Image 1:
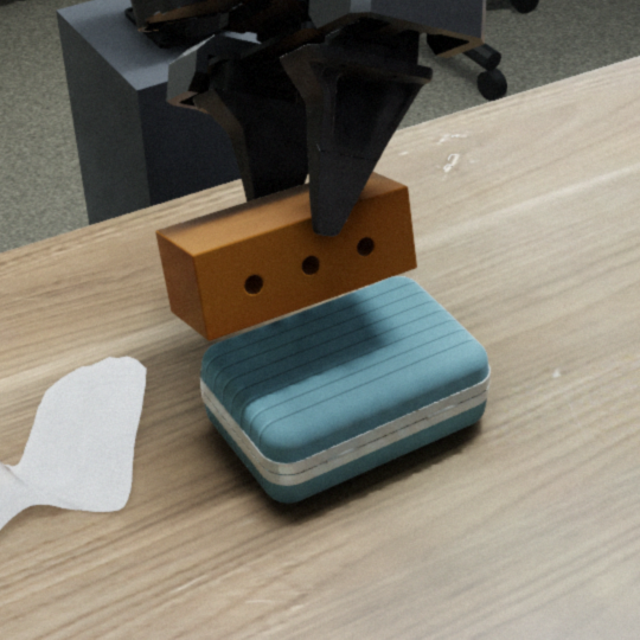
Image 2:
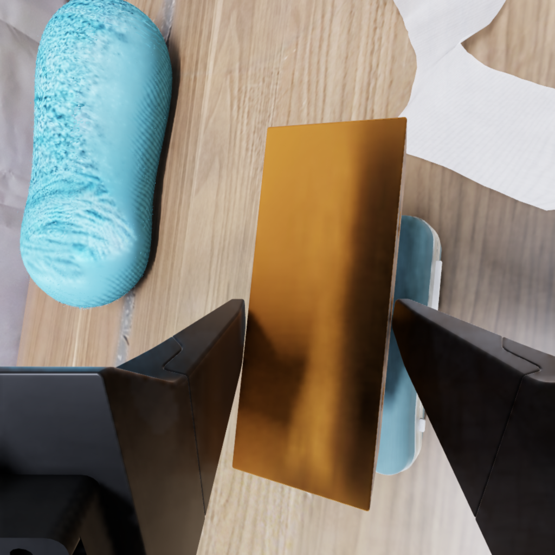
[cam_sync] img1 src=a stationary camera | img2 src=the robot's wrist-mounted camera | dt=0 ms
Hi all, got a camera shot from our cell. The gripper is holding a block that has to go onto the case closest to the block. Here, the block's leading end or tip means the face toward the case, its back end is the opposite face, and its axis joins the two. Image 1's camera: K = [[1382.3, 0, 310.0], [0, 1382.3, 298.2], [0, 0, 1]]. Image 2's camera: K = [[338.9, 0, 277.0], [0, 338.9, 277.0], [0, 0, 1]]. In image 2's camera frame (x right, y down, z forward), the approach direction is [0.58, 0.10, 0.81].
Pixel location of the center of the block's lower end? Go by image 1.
[295, 290]
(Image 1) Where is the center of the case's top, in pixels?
[344, 348]
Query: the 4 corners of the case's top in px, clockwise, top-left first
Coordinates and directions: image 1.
[204, 346], [402, 272], [486, 351], [277, 437]
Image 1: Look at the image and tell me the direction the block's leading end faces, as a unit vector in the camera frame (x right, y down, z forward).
[0.14, 0.90, 0.40]
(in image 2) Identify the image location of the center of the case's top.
[329, 331]
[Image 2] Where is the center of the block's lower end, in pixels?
[338, 301]
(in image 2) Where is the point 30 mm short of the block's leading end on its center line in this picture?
[321, 302]
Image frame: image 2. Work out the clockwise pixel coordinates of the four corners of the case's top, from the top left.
[283, 224], [415, 220], [390, 472], [260, 419]
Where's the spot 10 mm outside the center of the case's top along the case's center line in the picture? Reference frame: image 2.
[319, 331]
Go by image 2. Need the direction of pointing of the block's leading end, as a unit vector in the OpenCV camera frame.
[0.35, 0.05, 0.94]
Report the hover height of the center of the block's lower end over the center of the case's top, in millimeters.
28.6 mm
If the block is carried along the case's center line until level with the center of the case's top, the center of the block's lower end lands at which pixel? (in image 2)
[365, 304]
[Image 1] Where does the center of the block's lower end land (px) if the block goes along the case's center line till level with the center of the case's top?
[297, 340]
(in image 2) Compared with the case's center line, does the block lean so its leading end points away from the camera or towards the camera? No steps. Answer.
Away
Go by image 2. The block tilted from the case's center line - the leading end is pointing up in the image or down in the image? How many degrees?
Up, 3°
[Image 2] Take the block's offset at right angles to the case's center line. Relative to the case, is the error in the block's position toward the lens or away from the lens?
Toward the lens
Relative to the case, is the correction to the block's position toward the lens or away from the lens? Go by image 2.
Away from the lens
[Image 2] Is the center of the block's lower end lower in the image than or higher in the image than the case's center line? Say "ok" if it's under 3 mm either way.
Higher
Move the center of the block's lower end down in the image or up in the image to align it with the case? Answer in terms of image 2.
Down
